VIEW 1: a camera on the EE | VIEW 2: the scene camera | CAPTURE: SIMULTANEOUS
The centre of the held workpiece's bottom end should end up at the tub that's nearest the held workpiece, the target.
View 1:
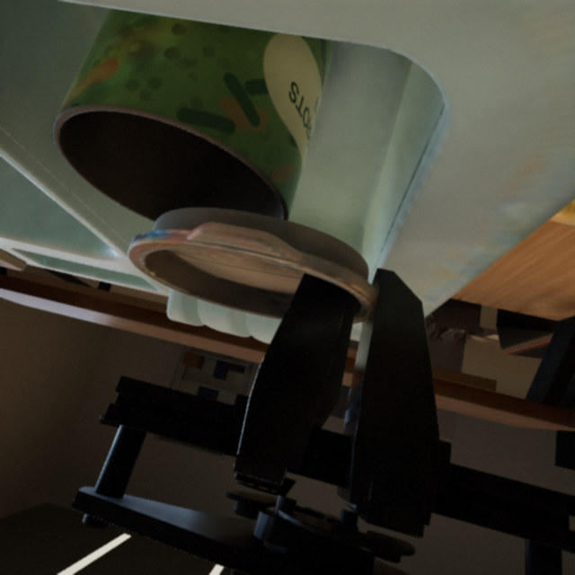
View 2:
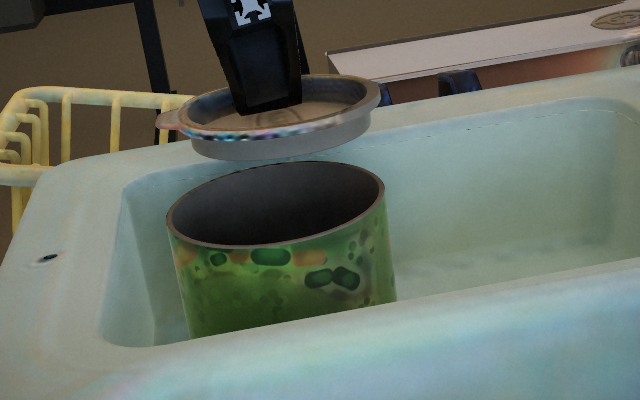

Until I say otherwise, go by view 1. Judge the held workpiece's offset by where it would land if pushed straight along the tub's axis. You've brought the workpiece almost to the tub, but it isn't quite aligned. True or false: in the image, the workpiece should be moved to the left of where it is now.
True

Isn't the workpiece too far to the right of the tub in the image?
Yes

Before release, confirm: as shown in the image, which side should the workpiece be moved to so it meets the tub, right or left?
Left

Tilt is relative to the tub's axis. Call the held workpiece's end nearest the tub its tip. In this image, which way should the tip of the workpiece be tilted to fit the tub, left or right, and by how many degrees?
Right, 2 degrees

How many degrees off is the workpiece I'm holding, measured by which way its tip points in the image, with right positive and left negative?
-2°

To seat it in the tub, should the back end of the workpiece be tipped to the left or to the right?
left
